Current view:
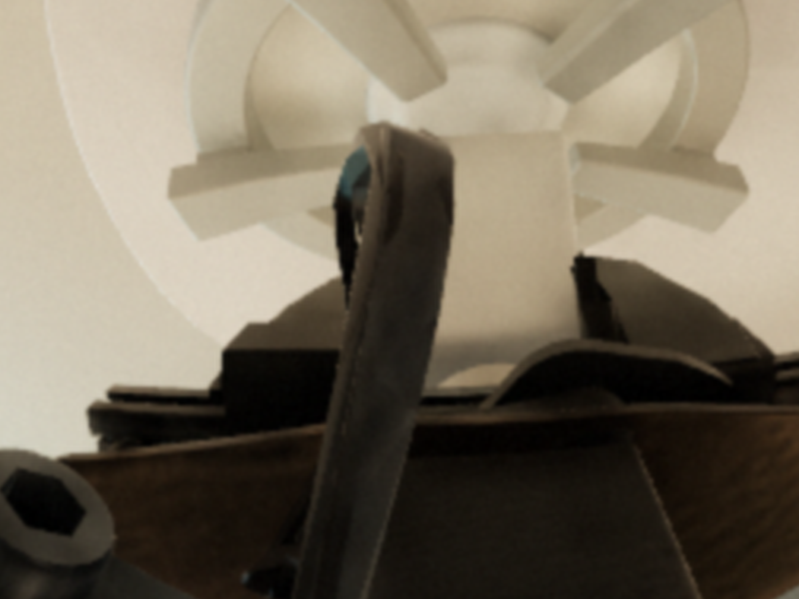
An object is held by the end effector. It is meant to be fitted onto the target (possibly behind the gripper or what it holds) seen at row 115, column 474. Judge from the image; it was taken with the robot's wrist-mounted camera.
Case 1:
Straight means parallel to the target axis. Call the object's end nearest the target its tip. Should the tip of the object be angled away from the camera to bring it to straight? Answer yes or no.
no
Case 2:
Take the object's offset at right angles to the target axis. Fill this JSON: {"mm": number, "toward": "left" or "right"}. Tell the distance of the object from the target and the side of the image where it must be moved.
{"mm": 2, "toward": "right"}
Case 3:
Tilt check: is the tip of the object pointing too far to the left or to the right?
right
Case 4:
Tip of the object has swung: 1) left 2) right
2
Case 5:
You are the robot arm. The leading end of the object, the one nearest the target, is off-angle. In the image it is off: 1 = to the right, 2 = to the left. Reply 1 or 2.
1
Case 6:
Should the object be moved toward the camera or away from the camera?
toward the camera
